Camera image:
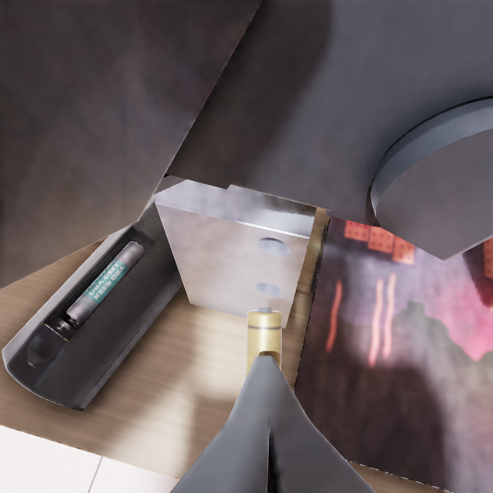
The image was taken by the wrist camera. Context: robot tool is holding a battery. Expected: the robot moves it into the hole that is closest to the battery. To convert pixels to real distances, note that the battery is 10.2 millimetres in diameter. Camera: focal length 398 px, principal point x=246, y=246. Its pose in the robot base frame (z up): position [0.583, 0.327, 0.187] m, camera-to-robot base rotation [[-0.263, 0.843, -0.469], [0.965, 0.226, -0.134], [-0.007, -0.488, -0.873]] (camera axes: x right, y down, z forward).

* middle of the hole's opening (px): x=273, y=247
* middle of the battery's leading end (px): x=264, y=307
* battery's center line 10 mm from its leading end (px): x=264, y=341
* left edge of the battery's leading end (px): x=247, y=307
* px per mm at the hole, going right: 3.1
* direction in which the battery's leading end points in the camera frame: [0.03, -1.00, 0.07]
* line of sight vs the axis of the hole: 61°
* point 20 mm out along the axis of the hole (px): x=257, y=304
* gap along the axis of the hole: 20 mm
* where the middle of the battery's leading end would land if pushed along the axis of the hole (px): x=279, y=250
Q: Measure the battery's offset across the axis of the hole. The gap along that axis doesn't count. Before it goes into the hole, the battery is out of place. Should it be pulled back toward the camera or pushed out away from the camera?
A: Pulled back
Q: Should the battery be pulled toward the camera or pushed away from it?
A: pulled
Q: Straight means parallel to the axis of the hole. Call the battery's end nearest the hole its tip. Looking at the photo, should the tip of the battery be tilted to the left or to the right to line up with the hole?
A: To the right.
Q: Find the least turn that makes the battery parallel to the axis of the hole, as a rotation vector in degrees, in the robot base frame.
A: [0, -25, -13]
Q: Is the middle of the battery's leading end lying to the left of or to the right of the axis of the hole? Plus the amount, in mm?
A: 2 mm right
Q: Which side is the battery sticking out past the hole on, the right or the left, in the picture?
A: right
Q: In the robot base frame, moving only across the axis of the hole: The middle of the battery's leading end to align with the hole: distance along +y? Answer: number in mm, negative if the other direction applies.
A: -2
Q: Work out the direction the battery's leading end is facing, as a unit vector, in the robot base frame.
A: [-0.88, -0.21, 0.42]
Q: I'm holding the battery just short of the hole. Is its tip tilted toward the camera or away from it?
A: Toward the camera.
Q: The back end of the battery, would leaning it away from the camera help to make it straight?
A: No
